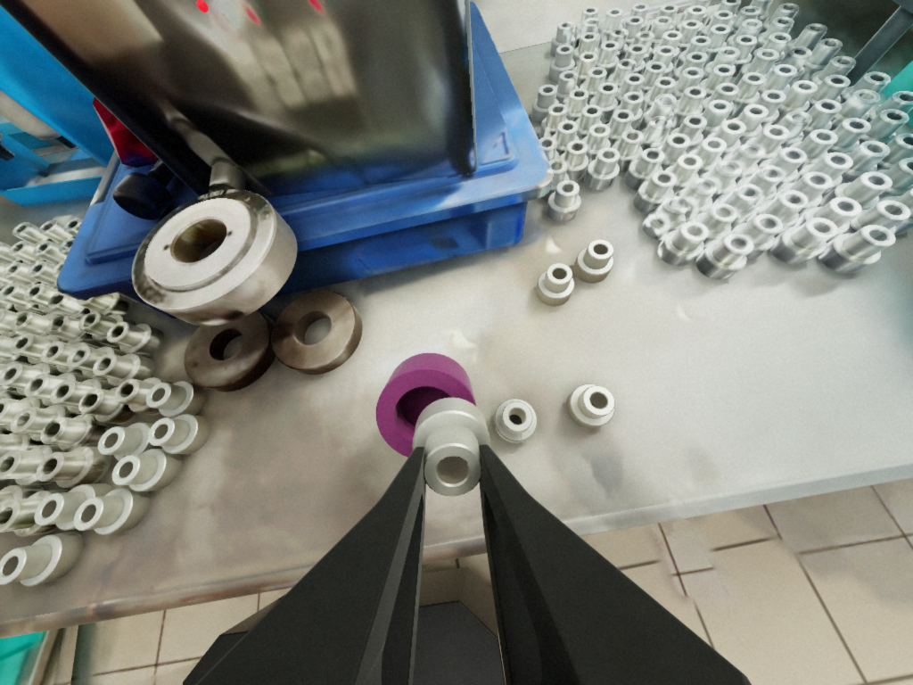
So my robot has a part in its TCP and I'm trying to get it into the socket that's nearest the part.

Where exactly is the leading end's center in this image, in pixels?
(451, 430)
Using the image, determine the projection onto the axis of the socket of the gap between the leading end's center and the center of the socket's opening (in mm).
24.8 mm
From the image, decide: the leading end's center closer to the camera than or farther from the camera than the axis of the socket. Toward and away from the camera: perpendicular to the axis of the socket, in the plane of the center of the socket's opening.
Closer
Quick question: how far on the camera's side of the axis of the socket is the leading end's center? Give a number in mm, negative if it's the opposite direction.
+7.1
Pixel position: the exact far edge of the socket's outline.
(424, 445)
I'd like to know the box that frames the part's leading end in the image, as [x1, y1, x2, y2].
[415, 397, 486, 462]
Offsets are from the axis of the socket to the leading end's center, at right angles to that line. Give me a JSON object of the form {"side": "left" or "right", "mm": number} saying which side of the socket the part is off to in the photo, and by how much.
{"side": "right", "mm": 11.5}
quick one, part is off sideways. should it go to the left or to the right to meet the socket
to the left
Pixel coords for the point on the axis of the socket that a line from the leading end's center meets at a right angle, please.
(422, 444)
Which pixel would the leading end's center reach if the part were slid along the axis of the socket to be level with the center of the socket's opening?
(450, 404)
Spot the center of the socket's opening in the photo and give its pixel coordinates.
(426, 416)
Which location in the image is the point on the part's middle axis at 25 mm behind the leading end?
(452, 469)
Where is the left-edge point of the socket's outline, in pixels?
(394, 414)
